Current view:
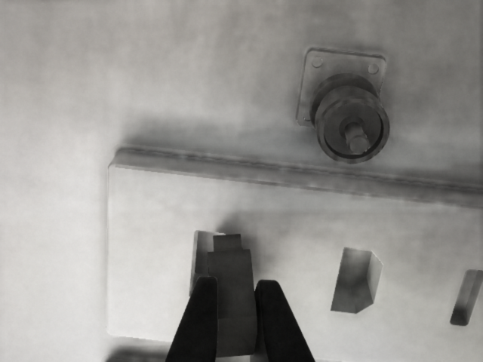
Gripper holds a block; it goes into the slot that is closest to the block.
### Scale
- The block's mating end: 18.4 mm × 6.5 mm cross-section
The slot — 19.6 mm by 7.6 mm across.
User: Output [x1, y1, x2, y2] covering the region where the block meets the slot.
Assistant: [160, 190, 320, 350]
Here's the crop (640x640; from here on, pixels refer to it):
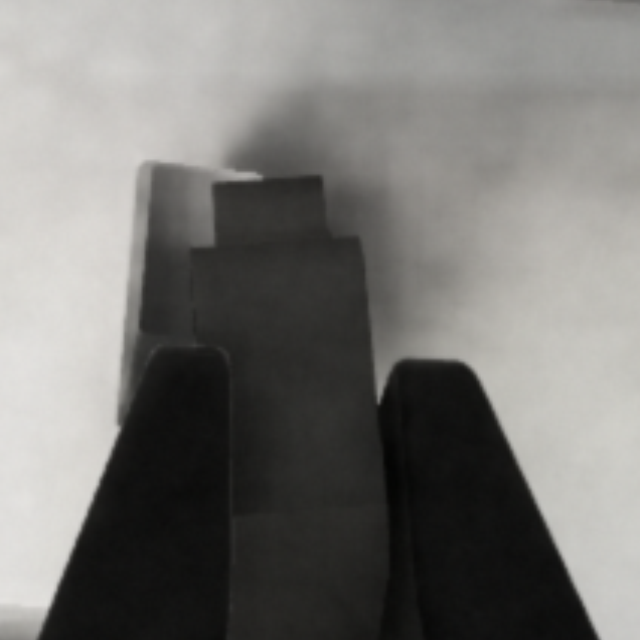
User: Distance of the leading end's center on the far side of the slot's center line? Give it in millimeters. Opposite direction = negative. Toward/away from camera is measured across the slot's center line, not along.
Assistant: -1.2
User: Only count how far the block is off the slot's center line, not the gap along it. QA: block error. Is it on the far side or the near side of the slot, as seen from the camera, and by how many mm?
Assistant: Near side, 1.2 mm
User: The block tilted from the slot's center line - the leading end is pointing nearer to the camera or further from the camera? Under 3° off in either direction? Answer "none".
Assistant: none
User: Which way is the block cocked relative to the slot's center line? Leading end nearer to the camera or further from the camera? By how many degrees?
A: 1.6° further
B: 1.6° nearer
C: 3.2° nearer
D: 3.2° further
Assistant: A
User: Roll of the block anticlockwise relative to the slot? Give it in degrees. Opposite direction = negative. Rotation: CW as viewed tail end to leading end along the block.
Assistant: +8.2
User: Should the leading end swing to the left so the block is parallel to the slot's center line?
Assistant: No
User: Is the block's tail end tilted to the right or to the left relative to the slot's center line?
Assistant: Right
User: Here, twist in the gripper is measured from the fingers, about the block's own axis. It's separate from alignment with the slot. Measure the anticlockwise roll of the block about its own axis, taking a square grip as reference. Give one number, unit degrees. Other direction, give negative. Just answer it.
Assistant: +8.9
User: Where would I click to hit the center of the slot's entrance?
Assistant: [188, 306]
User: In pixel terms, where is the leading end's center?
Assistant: [273, 311]
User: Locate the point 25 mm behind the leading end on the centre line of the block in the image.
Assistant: [300, 578]
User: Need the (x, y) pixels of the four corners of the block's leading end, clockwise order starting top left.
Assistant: [211, 182], [321, 175], [332, 433], [227, 441]
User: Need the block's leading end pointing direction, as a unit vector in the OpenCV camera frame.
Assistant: [-0.08, -0.41, 0.91]
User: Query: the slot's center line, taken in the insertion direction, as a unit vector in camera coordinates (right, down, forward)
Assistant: [0.05, -0.42, 0.91]
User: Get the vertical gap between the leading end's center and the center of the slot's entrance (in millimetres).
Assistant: 1.1 mm
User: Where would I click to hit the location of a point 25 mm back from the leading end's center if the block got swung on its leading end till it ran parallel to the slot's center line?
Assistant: [241, 583]
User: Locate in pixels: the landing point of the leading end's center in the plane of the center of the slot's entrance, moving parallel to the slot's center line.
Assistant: [274, 301]
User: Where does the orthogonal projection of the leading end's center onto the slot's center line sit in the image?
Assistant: [186, 315]
